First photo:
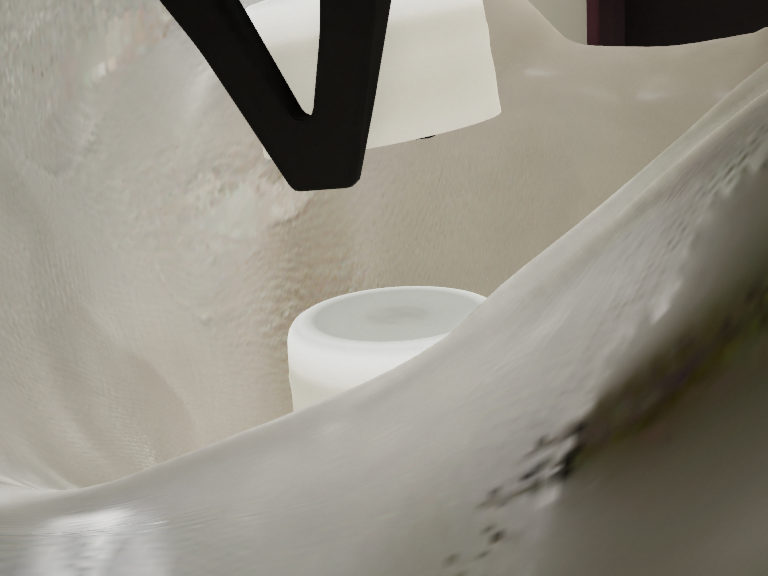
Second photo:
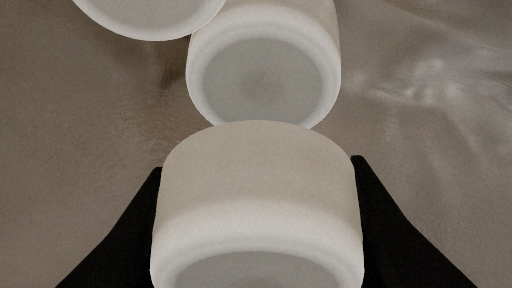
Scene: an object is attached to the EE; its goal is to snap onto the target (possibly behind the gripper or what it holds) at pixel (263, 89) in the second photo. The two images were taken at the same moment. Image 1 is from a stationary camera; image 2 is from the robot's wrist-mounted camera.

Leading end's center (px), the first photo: (382, 132)
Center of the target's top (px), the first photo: (395, 312)
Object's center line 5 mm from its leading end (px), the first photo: (377, 110)
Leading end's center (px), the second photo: (258, 184)
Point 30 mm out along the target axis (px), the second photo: (260, 153)
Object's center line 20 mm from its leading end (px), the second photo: (257, 248)
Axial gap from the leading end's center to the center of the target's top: 42.3 mm
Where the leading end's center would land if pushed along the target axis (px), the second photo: (262, 89)
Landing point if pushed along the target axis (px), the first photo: (395, 312)
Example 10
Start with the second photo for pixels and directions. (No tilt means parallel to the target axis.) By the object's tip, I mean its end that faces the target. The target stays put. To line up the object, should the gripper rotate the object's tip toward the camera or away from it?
Rotate the tip 6.3° away from the camera.
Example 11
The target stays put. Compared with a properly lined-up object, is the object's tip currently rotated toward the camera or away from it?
The tip is rotated 6.3° toward the camera.
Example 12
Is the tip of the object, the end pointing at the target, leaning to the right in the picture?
No
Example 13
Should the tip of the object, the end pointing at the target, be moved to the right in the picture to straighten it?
Yes
